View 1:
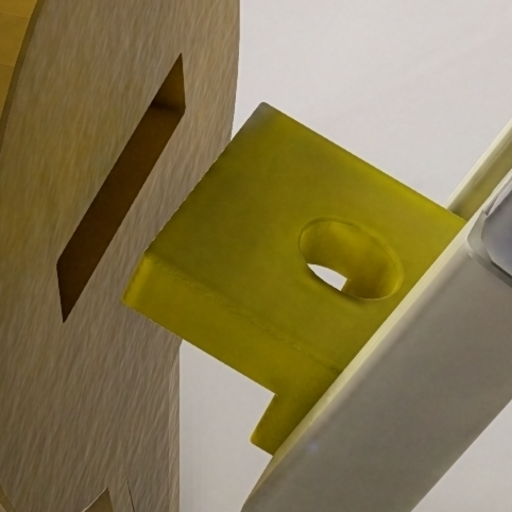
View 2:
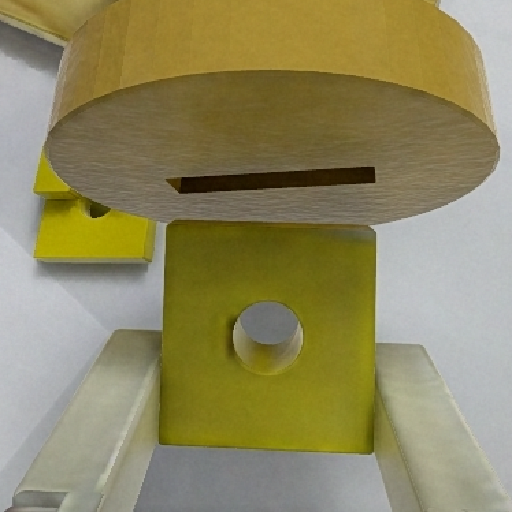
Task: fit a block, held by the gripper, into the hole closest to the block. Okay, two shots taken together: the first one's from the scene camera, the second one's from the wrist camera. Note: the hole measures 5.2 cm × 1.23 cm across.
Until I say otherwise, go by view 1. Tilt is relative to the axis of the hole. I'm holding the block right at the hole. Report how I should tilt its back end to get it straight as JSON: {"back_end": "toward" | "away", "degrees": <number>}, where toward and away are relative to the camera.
{"back_end": "toward", "degrees": 11.4}

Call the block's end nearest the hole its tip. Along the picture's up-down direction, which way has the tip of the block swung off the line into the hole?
Upward
